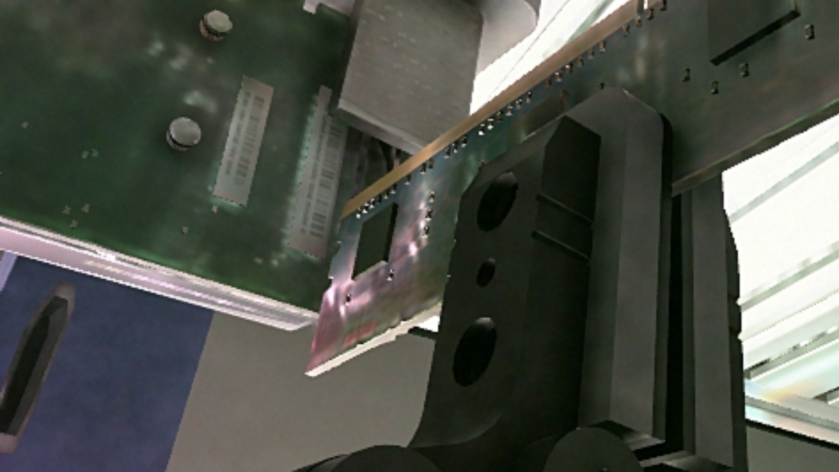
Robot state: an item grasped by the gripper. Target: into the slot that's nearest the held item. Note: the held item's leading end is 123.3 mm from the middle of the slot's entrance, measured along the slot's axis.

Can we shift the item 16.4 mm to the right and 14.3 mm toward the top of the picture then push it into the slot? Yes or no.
No. That move goes the wrong way. Move the item 16.4 mm to the left and 14.3 mm toward the top of the picture. Then slide it straight in.
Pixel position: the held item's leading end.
(329, 285)
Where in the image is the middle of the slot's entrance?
(31, 362)
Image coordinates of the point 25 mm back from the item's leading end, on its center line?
(414, 233)
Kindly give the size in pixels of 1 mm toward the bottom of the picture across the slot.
4.1
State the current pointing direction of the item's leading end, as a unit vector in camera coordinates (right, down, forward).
[-0.66, 0.40, 0.64]
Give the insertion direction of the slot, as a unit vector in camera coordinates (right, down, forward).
[-0.65, 0.38, 0.66]
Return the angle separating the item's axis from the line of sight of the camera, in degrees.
34
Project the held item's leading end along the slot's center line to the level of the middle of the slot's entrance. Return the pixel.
(86, 432)
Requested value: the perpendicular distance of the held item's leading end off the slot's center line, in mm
21.8
